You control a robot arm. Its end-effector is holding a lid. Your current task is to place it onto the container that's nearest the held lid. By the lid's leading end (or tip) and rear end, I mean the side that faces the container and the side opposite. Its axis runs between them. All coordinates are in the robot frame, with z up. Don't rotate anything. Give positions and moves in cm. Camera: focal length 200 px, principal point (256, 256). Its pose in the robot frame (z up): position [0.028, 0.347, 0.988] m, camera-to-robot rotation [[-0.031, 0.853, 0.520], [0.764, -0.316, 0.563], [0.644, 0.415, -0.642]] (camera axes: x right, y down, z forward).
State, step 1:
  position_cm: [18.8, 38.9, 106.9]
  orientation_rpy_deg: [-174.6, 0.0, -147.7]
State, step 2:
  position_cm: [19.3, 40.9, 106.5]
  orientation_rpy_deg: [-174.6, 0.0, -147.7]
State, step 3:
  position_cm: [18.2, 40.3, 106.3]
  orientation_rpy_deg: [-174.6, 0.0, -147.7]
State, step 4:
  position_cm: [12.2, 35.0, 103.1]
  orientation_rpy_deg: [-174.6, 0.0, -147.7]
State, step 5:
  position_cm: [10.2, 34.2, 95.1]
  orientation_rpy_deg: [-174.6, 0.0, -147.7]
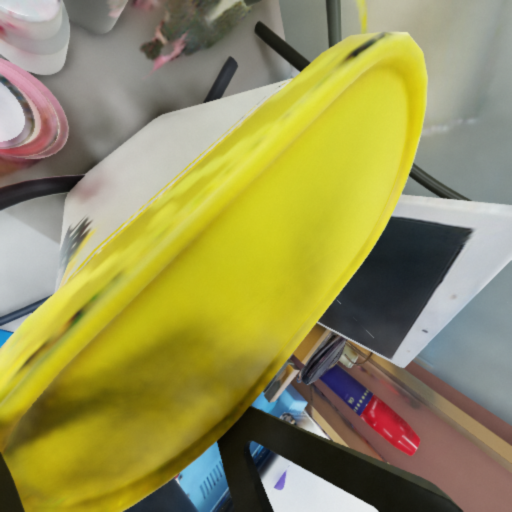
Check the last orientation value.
[-174.6, 0.0, -147.7]
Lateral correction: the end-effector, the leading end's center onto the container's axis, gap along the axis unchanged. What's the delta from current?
[0.1, 0.8, 0.0]
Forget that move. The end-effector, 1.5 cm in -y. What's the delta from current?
[0.0, -1.5, 0.0]
